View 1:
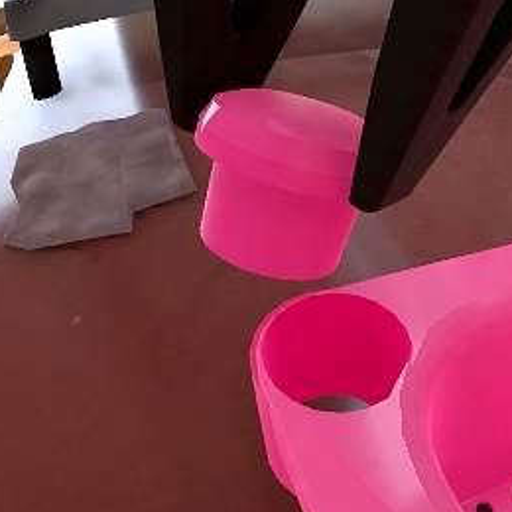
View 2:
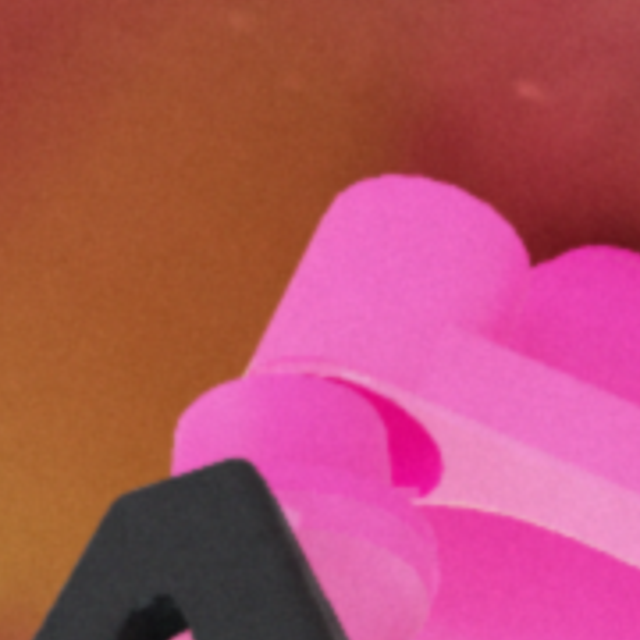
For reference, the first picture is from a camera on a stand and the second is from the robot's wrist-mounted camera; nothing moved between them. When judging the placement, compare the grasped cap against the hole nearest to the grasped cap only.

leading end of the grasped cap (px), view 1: (270, 242)
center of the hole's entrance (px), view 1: (337, 347)
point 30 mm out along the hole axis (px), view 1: (343, 186)
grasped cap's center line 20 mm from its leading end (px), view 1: (306, 119)
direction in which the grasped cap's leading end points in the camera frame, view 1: [-0.32, 0.82, 0.47]
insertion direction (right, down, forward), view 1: [-0.06, 0.68, 0.73]
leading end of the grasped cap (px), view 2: (280, 442)
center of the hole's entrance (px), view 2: (344, 441)
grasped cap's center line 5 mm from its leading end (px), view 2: (281, 481)
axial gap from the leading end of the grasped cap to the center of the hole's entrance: 12 mm
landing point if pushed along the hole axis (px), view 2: (320, 355)
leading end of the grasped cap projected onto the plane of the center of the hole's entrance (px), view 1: (274, 297)

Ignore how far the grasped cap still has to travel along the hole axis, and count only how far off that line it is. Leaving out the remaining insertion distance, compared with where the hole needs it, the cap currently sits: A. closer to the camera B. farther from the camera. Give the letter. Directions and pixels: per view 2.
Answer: A

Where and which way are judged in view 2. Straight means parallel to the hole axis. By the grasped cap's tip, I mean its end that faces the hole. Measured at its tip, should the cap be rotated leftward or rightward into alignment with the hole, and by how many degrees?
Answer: Rightward, 21°

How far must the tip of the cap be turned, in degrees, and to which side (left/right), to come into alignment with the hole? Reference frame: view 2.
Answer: 21 degrees, right

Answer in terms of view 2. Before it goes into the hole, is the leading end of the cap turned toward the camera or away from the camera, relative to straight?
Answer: away

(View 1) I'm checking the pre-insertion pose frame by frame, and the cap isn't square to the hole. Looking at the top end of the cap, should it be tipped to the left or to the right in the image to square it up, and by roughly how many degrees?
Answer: To the left, about 17°

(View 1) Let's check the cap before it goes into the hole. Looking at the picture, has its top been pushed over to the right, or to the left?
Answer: Right

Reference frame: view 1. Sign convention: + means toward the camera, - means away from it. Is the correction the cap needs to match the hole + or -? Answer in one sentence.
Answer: The correction is +.

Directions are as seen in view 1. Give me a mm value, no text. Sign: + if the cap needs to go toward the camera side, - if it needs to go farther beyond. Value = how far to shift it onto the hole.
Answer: 11
